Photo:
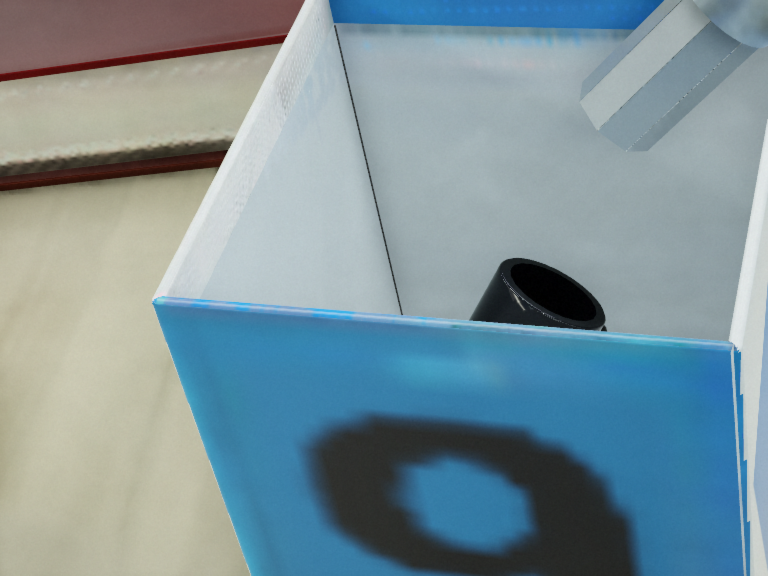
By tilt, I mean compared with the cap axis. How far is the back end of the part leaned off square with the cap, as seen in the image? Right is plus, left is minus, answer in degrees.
15°

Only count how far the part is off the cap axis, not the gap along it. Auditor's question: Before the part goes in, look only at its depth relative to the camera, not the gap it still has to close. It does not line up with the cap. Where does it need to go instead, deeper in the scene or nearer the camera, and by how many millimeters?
Deeper in the scene, 4 mm

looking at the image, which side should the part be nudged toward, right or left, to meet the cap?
right

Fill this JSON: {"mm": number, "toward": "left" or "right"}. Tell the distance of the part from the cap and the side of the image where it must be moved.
{"mm": 6, "toward": "right"}

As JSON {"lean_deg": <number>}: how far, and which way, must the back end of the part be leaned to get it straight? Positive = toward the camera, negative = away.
{"lean_deg": -12}
